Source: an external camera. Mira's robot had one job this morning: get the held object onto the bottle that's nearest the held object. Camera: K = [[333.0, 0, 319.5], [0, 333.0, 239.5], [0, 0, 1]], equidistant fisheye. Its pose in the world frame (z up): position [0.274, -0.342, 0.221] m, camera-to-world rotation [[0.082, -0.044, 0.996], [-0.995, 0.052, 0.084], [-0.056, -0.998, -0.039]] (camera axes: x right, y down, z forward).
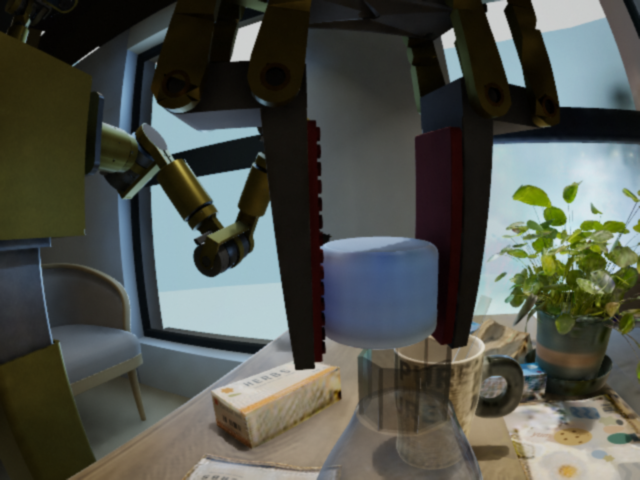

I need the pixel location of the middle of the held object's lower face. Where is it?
(377, 325)

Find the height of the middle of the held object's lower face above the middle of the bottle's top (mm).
7.4

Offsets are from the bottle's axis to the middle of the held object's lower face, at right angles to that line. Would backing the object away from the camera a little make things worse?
Yes

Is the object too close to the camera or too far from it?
Too far

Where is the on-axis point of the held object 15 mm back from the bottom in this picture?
(377, 272)

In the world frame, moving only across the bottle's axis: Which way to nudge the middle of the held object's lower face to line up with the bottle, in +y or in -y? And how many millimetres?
7.6 mm -y

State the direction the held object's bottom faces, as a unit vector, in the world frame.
[0.09, 0.03, -1.00]

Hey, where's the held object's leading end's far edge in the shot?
(379, 306)

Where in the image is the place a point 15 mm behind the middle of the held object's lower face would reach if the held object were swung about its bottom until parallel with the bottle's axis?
(375, 271)

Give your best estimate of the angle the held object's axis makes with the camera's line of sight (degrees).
67

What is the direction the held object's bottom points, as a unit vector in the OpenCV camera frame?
[0.03, 0.99, 0.13]

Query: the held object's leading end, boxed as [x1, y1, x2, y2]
[318, 306, 435, 352]

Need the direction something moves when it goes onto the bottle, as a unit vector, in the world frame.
[0.00, 0.00, -1.00]

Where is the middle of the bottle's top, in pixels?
(406, 351)

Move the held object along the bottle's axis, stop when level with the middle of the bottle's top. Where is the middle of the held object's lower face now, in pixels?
(377, 350)

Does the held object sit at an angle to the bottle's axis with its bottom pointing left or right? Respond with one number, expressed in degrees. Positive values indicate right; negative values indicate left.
-2

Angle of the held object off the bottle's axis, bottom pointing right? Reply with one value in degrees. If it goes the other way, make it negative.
-2

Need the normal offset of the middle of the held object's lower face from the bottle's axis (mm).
8.0
